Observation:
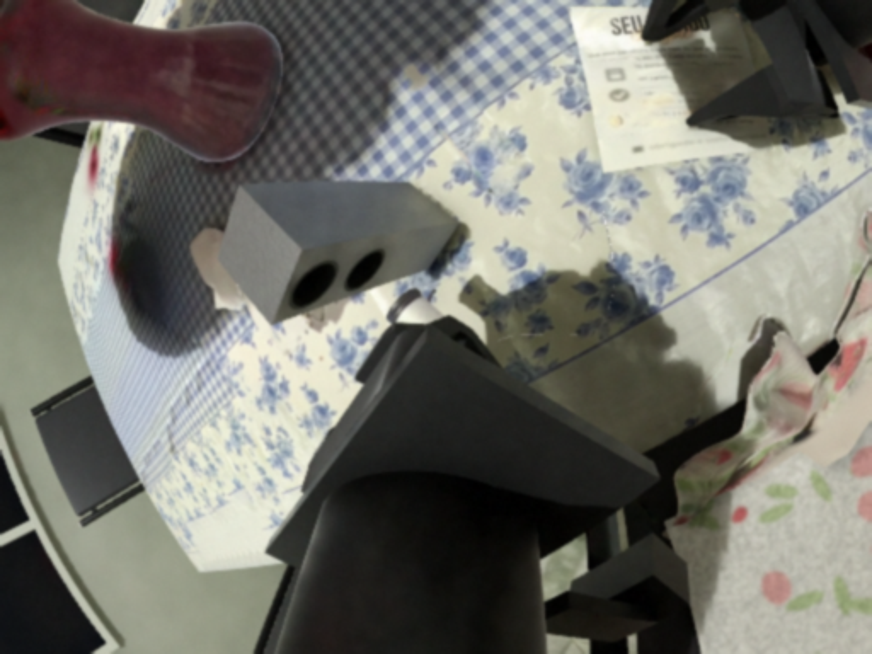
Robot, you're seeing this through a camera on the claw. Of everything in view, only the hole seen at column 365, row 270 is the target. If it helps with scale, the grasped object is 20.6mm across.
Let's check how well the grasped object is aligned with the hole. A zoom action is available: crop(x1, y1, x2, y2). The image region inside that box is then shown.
crop(280, 200, 460, 380)
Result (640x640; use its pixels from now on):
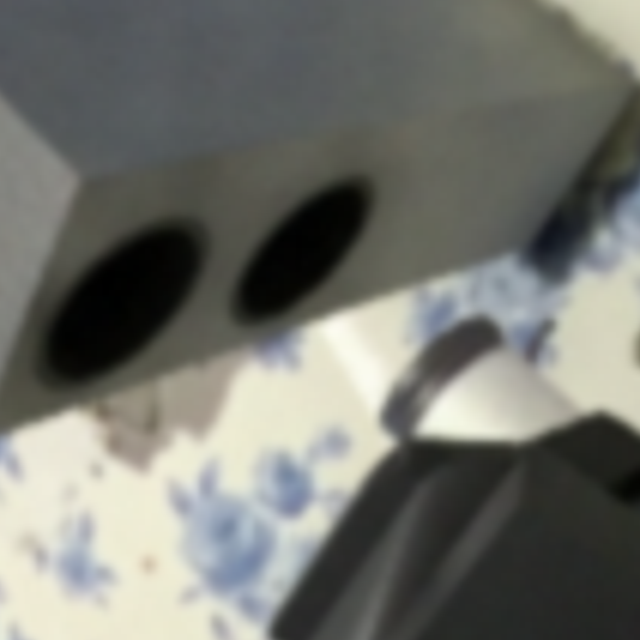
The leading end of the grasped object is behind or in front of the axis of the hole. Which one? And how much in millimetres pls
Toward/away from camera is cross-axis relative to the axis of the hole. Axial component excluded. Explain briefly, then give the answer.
Leading end at [432, 372], hole at [304, 252]
Gap along the axis ≈ 20.0 mm
Pushed straight in, it lands at [330, 275]
Its miss has a component of 35.1 px away from the viewer
Scale that way ≈ 2.86 px/mm
Offset = 35.1 / 2.86 = 12.3 mm
So: Behind, 12.3 mm
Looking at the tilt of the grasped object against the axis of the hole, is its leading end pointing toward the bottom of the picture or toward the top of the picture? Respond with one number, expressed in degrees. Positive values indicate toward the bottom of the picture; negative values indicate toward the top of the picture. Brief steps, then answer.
Leading end at [432, 372]
10 mm back along its center line: [486, 422]
If it were straight, that would be at [486, 422]
The difference has a component of 0.1 px toward the top of the picture
At about 7.67 px/mm, that's 0.1 / 7.67 = 0.0 mm
Its rear end leans asin(0.0 / 10) = 0° that way
So: 0
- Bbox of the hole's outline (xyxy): [240, 186, 365, 316]
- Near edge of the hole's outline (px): [278, 228]
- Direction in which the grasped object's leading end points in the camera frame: [-0.72, -0.67, 0.20]
